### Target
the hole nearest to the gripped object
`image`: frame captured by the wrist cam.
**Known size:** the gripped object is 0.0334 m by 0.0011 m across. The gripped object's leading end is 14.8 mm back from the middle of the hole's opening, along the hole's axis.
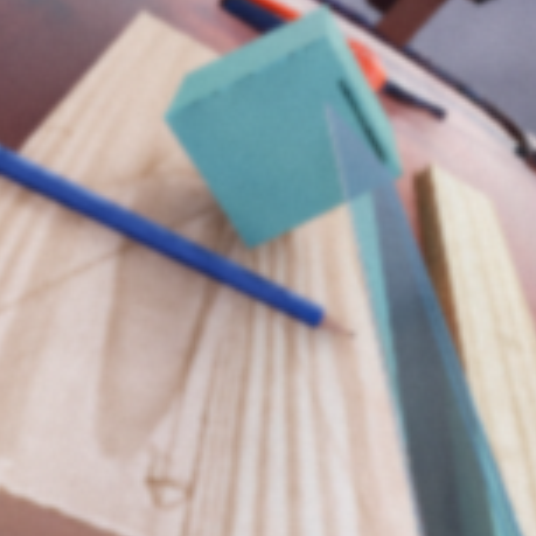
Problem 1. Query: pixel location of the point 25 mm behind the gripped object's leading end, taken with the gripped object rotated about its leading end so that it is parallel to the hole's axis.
(361, 171)
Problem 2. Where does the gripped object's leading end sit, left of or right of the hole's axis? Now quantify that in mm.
2 mm left
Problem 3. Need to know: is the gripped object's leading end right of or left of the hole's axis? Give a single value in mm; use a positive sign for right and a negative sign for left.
-2
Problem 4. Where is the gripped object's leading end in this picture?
(358, 138)
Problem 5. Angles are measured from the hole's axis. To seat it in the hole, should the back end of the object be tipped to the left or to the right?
left
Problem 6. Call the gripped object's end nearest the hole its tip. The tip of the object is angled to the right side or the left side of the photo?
It is angled to the left side.
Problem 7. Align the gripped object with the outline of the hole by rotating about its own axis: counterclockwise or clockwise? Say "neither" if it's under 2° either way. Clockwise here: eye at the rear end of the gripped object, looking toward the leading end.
Clockwise
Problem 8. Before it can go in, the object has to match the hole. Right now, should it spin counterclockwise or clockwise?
clockwise
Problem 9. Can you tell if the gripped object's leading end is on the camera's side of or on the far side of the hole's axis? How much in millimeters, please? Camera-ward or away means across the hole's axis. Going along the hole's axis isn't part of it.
0 mm
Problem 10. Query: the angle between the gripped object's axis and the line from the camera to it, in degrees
23
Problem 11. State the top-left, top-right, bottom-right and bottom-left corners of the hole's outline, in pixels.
(336, 80), (341, 78), (387, 161), (382, 163)
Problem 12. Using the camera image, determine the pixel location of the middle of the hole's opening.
(362, 121)
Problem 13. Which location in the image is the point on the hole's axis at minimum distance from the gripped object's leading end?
(365, 138)
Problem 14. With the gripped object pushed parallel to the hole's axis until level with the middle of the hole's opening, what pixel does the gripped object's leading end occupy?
(356, 122)
